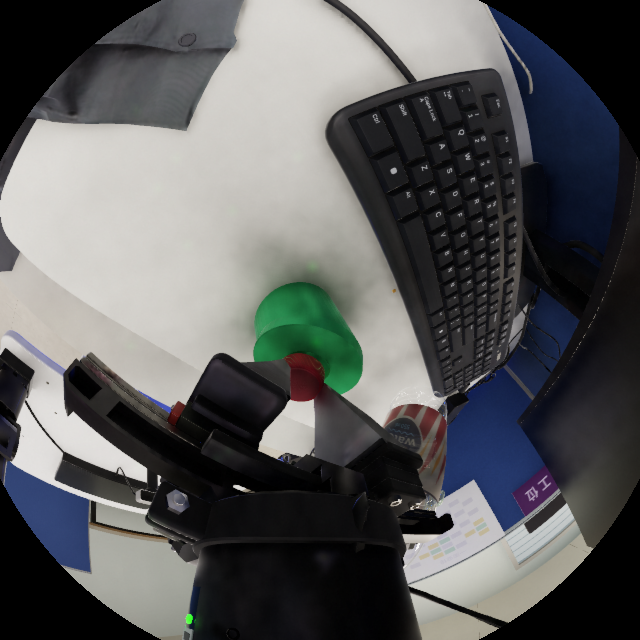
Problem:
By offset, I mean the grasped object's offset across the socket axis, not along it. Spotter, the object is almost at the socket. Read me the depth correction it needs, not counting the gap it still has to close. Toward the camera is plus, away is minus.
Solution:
-9 mm
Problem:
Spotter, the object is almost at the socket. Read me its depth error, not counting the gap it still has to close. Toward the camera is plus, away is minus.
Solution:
+9 mm
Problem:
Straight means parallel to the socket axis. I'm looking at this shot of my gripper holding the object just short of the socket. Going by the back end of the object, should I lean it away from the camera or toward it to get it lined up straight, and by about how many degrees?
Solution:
Away from the camera, 13°
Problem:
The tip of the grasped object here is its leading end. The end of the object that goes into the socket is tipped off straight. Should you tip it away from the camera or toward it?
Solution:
toward
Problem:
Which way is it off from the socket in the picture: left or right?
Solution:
Left
